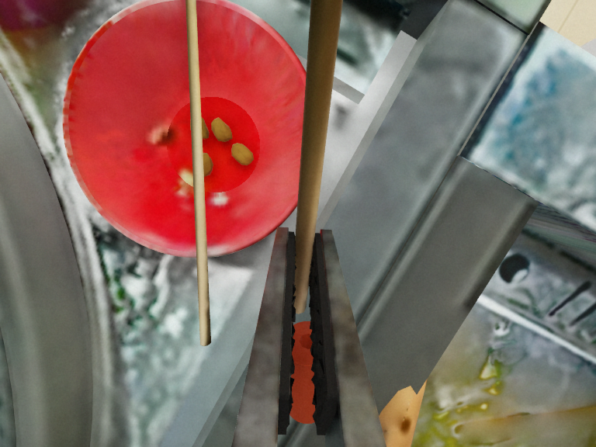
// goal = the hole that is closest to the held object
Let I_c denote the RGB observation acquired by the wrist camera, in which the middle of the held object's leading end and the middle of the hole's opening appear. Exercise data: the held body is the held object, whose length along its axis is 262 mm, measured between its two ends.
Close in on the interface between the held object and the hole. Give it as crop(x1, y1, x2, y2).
crop(230, 230, 360, 360)
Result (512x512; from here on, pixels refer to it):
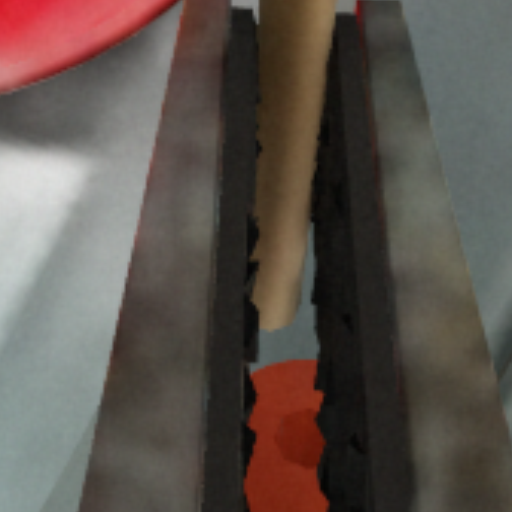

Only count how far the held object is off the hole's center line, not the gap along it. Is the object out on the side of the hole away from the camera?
Yes

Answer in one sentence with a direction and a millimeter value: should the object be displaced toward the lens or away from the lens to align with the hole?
It should be displaced 7.1 mm toward the lens.

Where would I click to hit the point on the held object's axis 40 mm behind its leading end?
(294, 39)

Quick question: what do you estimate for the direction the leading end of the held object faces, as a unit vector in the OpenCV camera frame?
[-0.05, 0.79, 0.61]

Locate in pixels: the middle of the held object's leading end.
(268, 310)

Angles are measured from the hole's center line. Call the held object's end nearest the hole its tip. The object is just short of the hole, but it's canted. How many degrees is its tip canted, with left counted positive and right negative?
+3°

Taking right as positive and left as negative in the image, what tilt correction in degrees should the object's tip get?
3°

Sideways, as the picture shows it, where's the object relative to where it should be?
Too far left

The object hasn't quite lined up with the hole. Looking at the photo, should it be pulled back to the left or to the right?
It should be pulled back to the right.

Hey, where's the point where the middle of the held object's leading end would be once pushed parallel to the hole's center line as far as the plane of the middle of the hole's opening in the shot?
(268, 383)

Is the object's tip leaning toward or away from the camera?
It's leaning away from the camera.

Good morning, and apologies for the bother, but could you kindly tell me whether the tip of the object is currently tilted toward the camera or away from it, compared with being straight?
Away

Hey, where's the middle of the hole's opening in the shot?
(308, 437)
